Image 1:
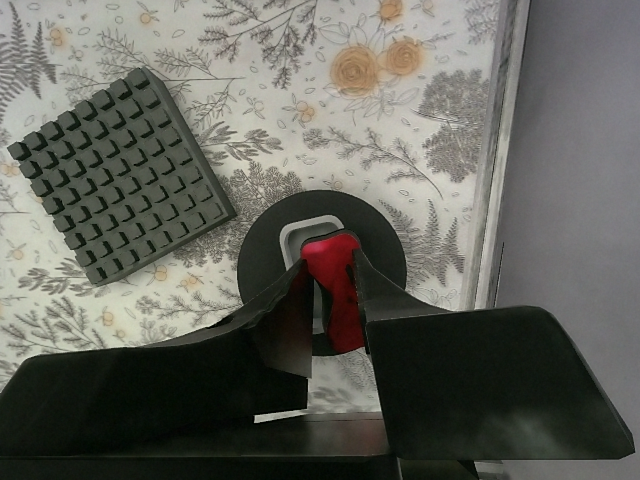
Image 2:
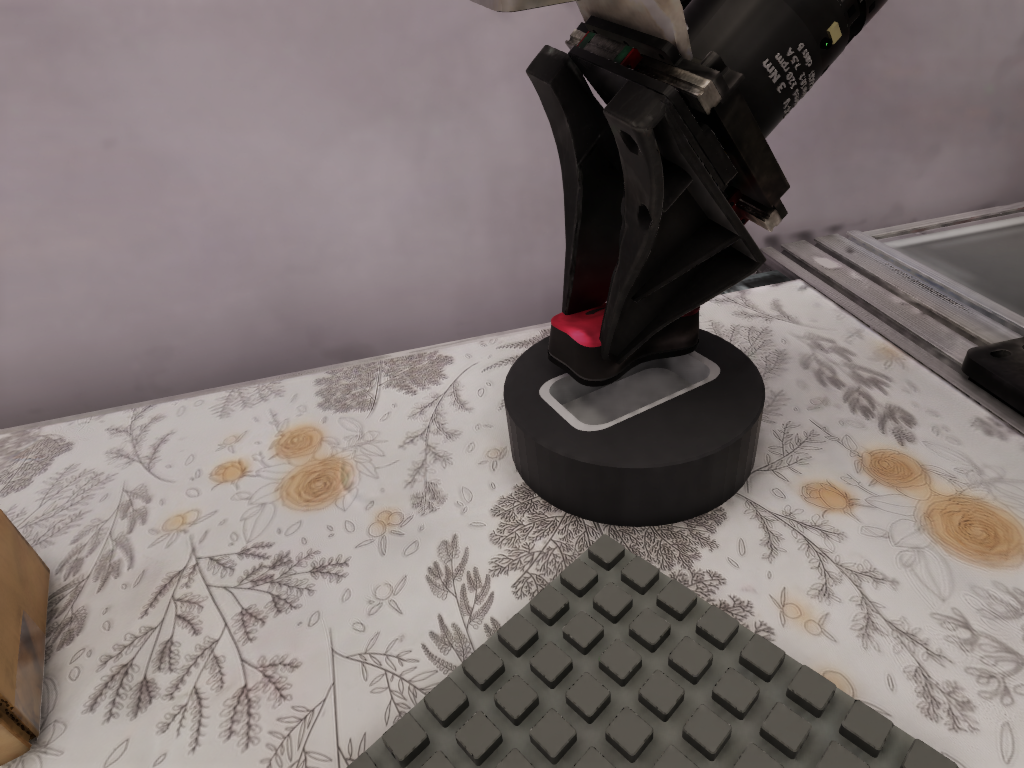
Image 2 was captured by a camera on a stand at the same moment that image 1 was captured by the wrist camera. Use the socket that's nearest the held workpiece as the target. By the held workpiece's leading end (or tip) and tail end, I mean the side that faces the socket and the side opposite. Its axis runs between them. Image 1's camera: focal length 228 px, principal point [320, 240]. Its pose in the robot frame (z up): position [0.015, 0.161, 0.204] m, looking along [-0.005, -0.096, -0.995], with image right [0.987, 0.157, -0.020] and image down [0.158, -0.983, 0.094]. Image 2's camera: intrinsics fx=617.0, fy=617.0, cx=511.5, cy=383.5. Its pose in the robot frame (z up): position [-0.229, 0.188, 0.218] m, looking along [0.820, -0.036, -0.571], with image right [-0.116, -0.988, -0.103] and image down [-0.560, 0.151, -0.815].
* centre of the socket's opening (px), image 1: [321, 276]
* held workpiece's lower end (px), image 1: [340, 283]
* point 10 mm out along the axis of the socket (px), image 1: [321, 279]
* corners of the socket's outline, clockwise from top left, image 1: [280, 232], [338, 219], [360, 318], [304, 330]
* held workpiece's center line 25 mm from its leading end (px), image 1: [342, 298]
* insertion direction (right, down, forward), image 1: [0.02, -0.09, 1.00]
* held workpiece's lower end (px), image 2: [623, 350]
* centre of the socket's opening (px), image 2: [629, 379]
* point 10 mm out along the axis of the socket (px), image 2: [629, 363]
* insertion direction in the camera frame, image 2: [0.10, 0.81, 0.57]
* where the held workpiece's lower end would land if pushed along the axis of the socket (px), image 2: [623, 364]
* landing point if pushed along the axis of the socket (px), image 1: [339, 280]
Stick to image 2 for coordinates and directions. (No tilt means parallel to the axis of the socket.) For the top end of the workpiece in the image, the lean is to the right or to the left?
right
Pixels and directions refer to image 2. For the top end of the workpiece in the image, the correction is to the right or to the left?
left
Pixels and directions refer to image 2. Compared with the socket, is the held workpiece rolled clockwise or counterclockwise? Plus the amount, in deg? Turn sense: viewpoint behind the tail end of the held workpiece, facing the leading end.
counterclockwise, 3 degrees
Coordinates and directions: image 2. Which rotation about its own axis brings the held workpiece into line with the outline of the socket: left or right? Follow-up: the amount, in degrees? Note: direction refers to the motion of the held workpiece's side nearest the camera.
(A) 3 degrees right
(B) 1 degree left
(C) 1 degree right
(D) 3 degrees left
D
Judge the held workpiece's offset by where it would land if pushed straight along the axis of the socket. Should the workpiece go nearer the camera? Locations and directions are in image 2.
Yes
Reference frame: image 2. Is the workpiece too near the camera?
No
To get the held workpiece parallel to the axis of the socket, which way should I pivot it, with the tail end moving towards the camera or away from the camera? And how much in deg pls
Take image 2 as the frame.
towards, 2 degrees
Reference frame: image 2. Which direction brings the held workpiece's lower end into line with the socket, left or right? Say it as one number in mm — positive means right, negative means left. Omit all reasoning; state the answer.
+3.0
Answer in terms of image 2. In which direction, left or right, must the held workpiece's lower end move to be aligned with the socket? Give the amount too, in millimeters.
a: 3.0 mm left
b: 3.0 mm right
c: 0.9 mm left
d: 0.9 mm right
b
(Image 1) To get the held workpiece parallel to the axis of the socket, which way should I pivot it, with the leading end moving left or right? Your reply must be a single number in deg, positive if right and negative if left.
0
